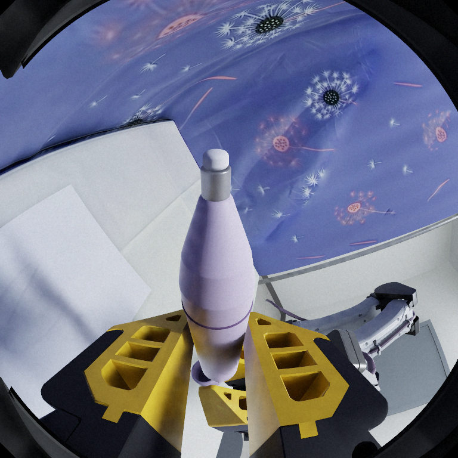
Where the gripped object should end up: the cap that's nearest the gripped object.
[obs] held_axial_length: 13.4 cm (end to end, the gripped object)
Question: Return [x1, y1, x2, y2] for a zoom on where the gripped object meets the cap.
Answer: [130, 290, 270, 430]
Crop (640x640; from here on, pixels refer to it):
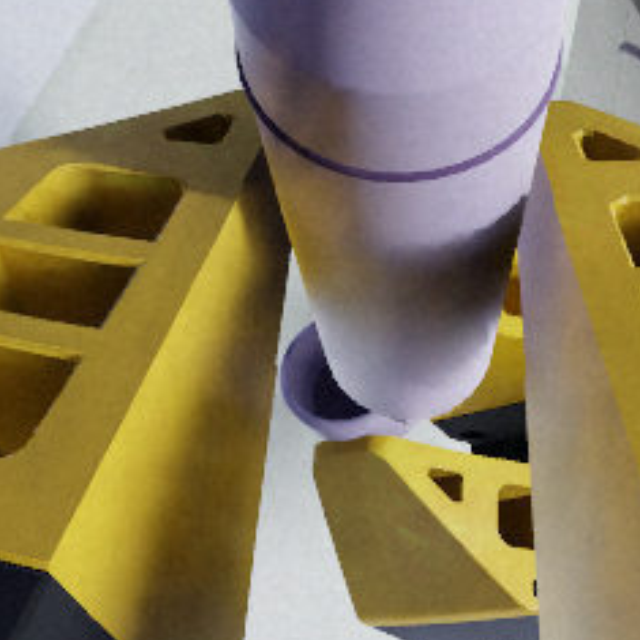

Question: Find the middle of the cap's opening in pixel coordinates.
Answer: (341, 367)

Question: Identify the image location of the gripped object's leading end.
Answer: (409, 371)

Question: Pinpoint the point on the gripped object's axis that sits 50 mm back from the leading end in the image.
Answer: (405, 251)

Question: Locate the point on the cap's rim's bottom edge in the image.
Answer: (338, 421)

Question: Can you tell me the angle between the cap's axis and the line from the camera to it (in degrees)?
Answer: 29°

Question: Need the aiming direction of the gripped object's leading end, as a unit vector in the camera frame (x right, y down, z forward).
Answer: [-0.03, 0.79, 0.61]

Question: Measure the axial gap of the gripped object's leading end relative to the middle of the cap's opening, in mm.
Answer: 5.1 mm

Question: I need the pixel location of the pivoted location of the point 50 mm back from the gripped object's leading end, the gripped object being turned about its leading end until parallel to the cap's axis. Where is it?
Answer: (278, 202)

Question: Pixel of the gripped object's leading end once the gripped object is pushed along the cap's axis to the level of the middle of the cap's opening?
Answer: (419, 383)

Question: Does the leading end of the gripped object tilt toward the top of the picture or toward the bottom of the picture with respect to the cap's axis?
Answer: up

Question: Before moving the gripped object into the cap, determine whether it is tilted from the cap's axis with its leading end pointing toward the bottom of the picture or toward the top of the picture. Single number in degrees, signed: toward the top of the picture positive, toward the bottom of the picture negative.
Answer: 7

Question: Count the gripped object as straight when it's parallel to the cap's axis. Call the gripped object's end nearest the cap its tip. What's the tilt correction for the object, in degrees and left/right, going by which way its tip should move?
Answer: 16° right

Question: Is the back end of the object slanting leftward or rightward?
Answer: It slants rightward.

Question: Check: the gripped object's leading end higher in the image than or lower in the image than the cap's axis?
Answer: lower

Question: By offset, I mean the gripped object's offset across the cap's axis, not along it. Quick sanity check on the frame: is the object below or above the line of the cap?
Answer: Below

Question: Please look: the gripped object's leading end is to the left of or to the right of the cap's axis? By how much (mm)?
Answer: right, 12.2 mm

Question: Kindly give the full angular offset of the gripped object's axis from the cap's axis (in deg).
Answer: 17°
